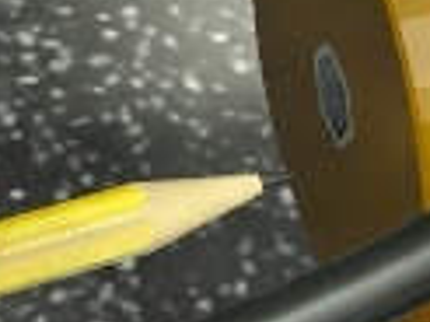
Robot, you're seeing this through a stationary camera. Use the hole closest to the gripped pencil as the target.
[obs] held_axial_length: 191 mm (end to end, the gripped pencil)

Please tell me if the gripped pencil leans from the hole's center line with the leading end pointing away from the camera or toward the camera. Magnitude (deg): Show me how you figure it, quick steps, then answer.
Leading end at [292, 174]
20 mm back along its center line: [101, 229]
If it were straight, that would be at [101, 216]
The difference has a component of 4.0 px away from the camera
At about 2.26 px/mm, that's 4.0 / 2.26 = 1.8 mm
Its tail end leans asin(1.8 / 20) = 5° that way, so its leading end points toward the camera
Final answer: toward, 5°
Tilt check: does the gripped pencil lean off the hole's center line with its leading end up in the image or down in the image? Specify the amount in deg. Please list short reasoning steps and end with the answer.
Leading end at [292, 174]
20 mm back along its center line: [101, 229]
If it were straight, that would be at [101, 216]
The difference has a component of 12.5 px down in the image
At about 10.18 px/mm, that's 12.5 / 10.18 = 1.2 mm
Its tail end leans asin(1.2 / 20) = 3° that way, so its leading end points up in the image
Final answer: up, 3°
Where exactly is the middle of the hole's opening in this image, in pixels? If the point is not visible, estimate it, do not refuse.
[333, 96]
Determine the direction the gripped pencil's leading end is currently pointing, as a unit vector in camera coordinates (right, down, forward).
[0.93, -0.29, 0.24]
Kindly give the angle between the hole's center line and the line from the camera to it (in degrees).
74°
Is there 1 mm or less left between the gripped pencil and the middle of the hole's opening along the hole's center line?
no
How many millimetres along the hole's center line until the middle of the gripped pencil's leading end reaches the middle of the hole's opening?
5.9 mm
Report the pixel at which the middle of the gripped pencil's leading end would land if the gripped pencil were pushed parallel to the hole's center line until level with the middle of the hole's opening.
[348, 162]
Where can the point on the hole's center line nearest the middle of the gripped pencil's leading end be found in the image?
[277, 107]
